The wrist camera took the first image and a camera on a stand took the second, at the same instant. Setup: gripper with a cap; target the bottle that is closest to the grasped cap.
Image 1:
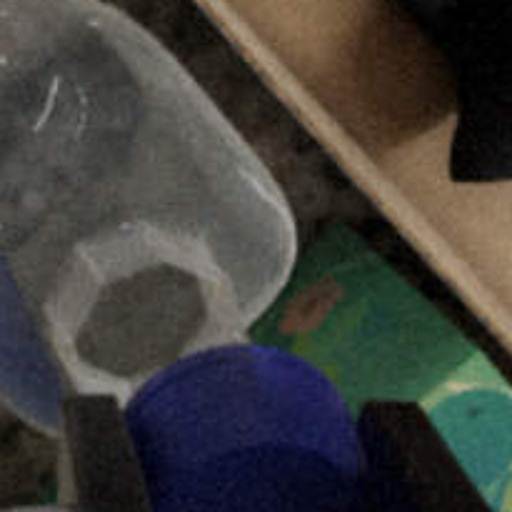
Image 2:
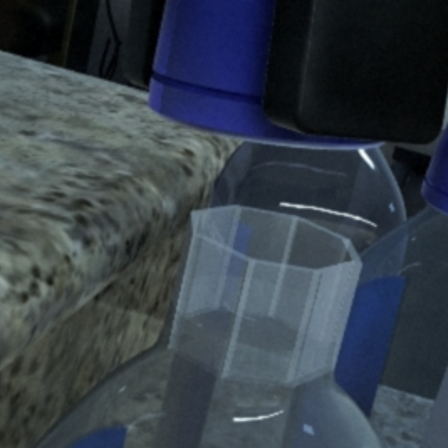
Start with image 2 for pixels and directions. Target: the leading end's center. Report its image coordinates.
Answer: (271, 126)
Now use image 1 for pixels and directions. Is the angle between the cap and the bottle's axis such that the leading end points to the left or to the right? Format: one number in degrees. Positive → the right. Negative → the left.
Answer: 6.2
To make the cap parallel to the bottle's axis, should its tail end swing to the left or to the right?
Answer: right
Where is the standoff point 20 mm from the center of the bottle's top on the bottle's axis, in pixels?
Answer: (194, 397)
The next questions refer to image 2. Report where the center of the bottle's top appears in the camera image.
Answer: (275, 236)
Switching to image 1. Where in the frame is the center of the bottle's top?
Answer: (156, 343)
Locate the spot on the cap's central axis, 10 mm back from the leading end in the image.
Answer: (242, 492)
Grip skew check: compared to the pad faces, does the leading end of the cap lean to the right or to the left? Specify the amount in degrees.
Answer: 0.8 deg left
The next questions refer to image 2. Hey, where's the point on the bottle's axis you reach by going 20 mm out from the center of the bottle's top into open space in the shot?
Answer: (308, 103)
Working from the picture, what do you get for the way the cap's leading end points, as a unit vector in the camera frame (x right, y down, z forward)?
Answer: [-0.15, 0.97, 0.19]
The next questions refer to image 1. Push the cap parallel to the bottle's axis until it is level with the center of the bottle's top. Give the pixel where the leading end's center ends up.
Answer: (193, 403)
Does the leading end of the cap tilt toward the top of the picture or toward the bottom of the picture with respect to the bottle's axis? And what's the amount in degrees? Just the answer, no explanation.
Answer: 3.0 deg up
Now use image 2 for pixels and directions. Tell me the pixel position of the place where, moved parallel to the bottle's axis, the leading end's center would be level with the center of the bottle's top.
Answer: (241, 252)
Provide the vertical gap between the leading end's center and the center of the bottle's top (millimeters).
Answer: 17.7
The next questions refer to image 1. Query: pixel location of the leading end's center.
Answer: (228, 454)
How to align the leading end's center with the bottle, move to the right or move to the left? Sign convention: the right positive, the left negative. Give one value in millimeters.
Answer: -5.7
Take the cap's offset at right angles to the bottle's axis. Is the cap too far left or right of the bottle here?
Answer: right
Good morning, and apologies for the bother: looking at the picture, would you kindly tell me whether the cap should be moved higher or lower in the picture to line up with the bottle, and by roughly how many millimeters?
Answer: Higher, by 9.1 mm
